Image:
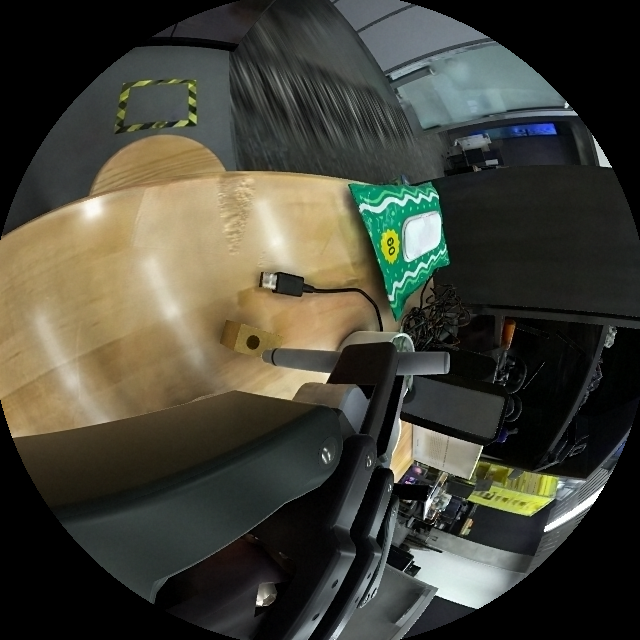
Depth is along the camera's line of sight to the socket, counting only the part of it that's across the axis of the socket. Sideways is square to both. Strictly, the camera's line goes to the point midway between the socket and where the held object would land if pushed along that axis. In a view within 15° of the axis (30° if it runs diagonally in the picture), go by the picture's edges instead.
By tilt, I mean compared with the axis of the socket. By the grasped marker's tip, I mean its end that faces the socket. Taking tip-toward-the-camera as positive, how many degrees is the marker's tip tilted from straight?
7 degrees

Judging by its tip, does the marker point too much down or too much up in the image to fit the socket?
down

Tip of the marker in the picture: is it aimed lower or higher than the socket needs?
lower

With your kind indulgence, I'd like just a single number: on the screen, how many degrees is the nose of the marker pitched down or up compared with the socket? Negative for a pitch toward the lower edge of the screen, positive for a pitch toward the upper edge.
-11°

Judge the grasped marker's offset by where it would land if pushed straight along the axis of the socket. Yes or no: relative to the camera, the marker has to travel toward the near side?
Yes

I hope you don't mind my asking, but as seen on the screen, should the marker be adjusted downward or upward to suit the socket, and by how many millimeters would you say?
Upward, 5.9 mm

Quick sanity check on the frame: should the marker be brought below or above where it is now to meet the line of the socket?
Above
